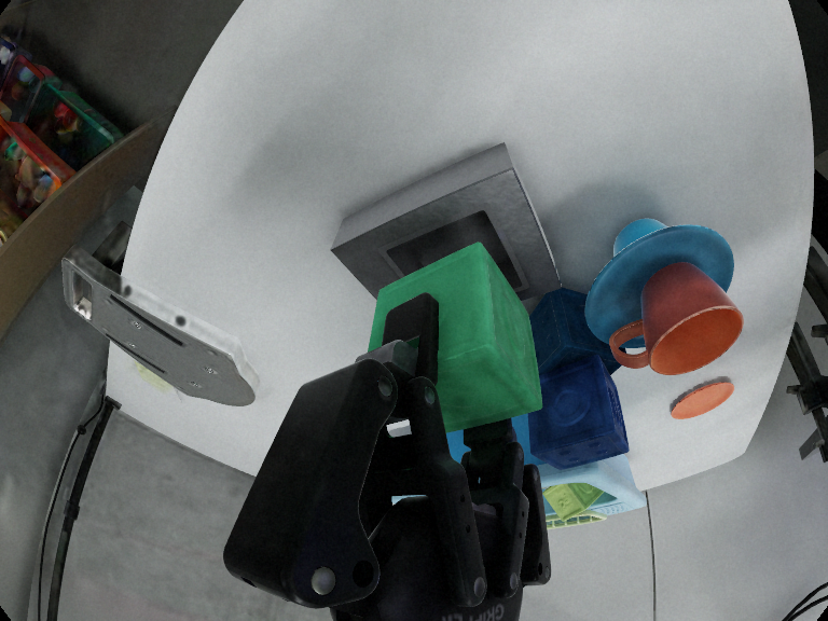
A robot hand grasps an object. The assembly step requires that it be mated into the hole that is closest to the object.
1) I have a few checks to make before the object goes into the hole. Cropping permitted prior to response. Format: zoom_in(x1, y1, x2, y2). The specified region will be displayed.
zoom_in(290, 130, 600, 440)
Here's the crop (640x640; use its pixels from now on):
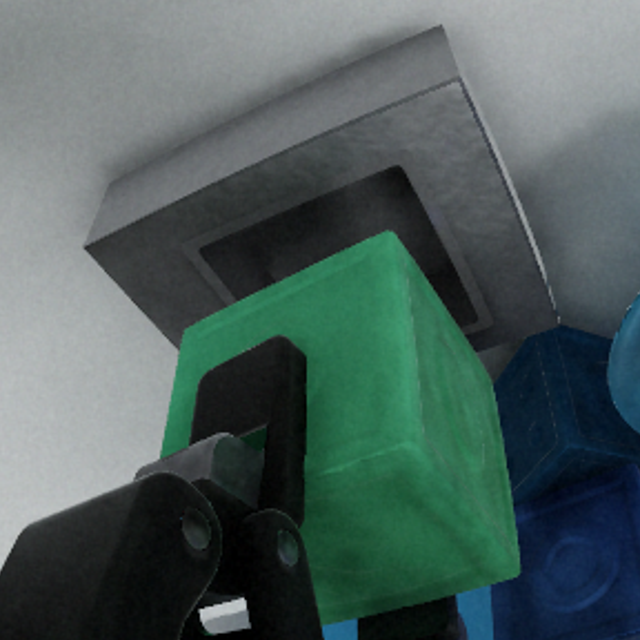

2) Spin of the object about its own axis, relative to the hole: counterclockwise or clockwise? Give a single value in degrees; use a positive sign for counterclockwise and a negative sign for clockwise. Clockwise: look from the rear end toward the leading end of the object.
4

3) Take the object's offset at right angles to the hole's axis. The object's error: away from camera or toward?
Toward the camera.

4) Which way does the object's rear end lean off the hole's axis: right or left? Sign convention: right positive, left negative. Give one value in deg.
1

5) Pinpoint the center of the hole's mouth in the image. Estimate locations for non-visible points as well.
(344, 285)

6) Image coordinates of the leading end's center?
(343, 352)

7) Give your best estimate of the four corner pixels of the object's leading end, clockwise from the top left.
(180, 326), (391, 223), (492, 377), (307, 446)

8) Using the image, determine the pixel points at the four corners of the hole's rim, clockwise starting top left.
(194, 249), (401, 163), (480, 321), (300, 380)

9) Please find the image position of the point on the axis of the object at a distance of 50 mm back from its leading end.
(347, 545)

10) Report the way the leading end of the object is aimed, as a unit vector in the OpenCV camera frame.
[0.06, -0.74, 0.66]

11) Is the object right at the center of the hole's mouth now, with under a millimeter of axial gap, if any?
No

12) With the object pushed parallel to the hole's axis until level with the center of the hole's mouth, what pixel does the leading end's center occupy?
(343, 274)

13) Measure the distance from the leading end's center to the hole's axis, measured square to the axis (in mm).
4.0 mm
